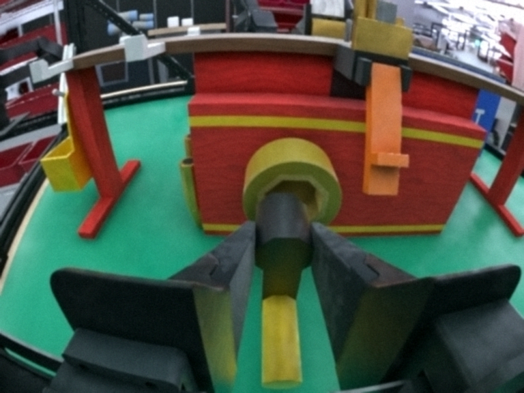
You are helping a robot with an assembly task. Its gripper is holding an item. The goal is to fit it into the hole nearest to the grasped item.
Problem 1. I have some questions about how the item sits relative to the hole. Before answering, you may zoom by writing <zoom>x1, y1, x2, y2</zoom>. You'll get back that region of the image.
<zoom>140, 120, 410, 390</zoom>
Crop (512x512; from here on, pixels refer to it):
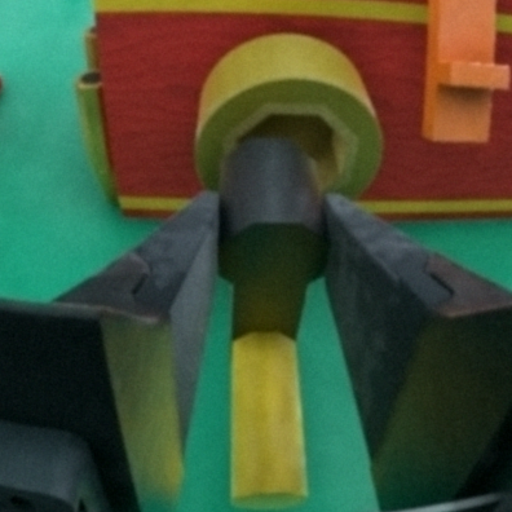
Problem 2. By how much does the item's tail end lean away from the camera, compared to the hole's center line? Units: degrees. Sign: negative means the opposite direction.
-1
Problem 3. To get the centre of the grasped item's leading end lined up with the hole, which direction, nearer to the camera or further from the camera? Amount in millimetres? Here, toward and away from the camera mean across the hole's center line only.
further, 1.8 mm
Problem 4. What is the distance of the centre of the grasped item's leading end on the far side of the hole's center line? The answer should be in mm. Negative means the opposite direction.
-1.8
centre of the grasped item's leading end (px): (266, 175)
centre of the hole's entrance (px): (289, 160)
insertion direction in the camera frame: [0.01, -0.61, 0.80]
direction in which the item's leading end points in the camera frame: [0.00, -0.58, 0.81]
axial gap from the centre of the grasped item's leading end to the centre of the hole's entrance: 7.0 mm
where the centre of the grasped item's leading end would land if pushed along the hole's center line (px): (265, 157)
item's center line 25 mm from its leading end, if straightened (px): (271, 257)
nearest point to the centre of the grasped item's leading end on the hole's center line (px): (292, 178)
